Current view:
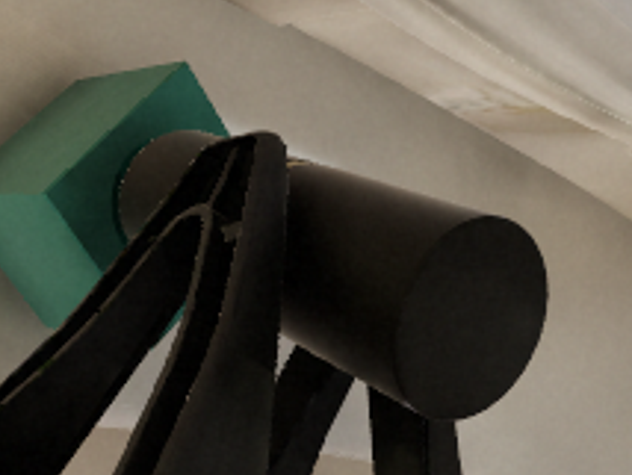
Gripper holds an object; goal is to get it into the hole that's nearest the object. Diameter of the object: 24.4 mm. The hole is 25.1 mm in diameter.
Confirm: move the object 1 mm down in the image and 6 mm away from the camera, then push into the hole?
No. Swing the object's rear end 10.6° up in the image and 10.9° away from the camera, pivoting on its leading end. Then make that move, and slide it straight in.
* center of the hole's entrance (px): (166, 203)
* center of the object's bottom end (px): (181, 198)
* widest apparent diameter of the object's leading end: 139 px
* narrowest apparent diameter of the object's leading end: 122 px
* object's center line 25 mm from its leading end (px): (255, 228)
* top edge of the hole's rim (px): (167, 136)
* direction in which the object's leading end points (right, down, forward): [-0.45, -0.26, 0.85]
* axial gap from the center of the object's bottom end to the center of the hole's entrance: 12 mm
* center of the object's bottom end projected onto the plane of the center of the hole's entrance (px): (142, 198)
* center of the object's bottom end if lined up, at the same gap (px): (206, 203)
